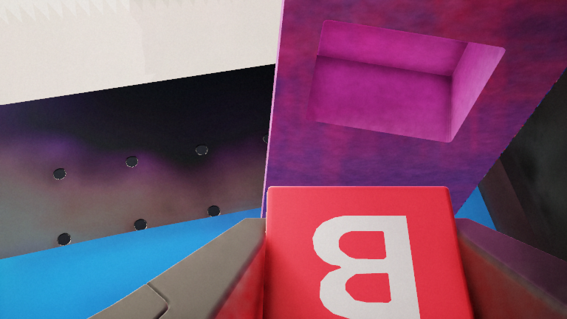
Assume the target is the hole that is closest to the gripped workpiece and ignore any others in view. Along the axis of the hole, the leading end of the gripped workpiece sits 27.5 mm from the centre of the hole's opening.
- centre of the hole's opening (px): (394, 87)
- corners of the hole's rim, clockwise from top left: (323, 18), (507, 47), (450, 143), (304, 119)
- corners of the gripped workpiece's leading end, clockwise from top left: (267, 183), (449, 184), (421, 276), (272, 275)
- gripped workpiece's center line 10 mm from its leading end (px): (355, 283)
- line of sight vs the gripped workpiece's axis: 56.5°
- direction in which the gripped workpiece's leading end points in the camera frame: [0.01, -0.76, 0.65]
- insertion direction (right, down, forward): [0.14, -0.86, 0.49]
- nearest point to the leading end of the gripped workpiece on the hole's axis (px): (385, 217)
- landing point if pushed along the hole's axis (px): (363, 111)
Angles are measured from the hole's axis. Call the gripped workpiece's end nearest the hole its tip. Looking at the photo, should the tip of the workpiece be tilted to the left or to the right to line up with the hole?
To the right.
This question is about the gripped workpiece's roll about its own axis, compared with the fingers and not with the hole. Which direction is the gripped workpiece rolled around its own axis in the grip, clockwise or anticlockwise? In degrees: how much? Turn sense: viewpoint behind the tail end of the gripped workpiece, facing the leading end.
0.5° clockwise
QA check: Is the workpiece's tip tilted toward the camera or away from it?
The tip is tilted 10.1° away from the camera.
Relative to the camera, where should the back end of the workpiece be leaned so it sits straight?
Away from the camera
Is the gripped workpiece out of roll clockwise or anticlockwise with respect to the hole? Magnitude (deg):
5.8° anticlockwise
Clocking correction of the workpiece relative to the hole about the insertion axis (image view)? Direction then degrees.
CW 5.8 deg
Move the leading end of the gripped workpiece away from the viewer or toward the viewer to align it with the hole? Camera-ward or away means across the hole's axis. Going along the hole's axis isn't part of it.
toward
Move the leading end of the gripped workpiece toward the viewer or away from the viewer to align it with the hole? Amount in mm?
8.4 mm toward
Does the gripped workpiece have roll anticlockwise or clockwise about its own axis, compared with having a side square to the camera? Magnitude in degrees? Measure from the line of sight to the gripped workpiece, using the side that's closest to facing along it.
6.2° clockwise
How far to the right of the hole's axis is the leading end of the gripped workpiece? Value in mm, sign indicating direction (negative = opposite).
-5.6
